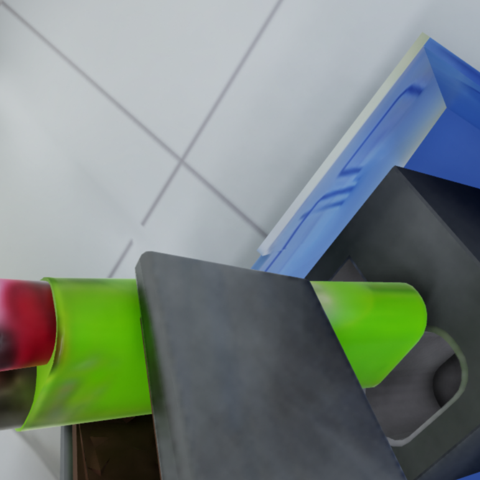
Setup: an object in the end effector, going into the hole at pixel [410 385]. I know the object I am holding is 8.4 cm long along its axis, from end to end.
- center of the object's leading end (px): (387, 333)
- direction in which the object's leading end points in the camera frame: [0.79, 0.11, 0.61]
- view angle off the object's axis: 41.2°
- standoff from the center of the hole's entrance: 7 mm
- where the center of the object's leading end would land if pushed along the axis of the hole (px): (408, 332)

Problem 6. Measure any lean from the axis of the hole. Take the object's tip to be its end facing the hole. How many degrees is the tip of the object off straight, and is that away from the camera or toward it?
3.8°, toward the camera

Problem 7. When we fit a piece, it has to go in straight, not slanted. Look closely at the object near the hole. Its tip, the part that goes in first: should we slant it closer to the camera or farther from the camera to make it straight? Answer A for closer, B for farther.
B

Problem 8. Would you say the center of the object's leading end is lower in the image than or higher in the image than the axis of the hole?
higher

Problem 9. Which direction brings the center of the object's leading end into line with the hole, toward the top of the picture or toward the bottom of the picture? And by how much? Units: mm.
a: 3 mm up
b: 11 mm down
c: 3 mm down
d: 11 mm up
b
